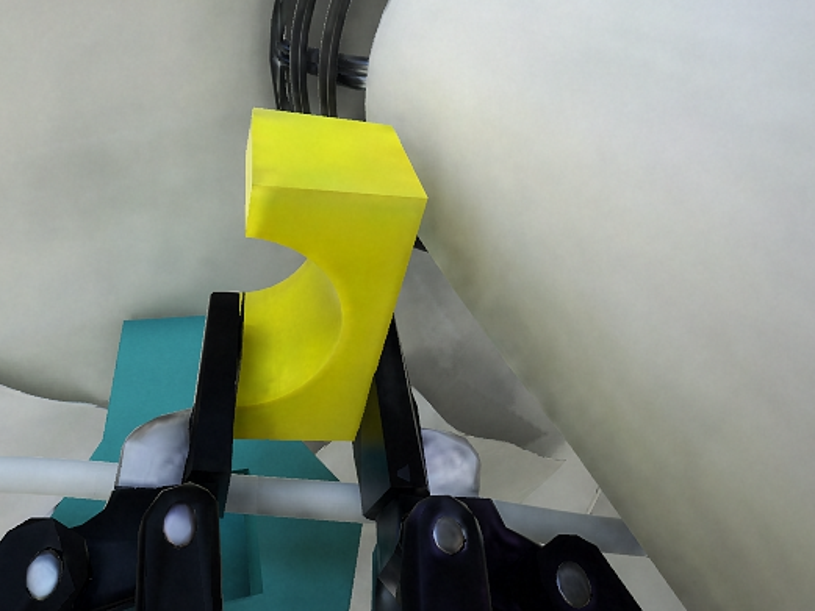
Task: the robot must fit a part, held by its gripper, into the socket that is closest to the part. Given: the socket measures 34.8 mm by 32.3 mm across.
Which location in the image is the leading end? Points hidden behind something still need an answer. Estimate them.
[289, 377]
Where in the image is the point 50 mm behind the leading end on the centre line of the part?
[325, 199]
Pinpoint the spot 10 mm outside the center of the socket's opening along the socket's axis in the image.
[208, 513]
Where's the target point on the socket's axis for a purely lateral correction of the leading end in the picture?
[225, 377]
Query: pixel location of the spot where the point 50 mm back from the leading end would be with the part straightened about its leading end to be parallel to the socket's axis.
[325, 199]
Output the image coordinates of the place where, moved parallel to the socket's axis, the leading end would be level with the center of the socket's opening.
[257, 531]
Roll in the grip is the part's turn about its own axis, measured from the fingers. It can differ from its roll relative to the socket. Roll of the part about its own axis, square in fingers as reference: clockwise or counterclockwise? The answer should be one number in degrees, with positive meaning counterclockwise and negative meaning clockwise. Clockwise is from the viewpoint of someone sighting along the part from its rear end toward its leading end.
0.4
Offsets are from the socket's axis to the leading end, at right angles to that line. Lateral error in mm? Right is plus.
15 mm
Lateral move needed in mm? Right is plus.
-15 mm
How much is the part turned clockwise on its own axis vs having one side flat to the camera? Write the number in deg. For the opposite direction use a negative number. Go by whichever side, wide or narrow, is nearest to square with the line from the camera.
-12.8
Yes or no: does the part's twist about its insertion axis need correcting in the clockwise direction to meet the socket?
No
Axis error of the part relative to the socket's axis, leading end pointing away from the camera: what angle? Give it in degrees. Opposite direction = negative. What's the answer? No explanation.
-0.2
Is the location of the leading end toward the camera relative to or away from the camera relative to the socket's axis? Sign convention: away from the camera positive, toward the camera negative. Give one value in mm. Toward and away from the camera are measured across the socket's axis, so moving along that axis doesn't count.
3
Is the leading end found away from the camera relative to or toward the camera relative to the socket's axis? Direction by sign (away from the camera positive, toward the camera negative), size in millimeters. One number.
3
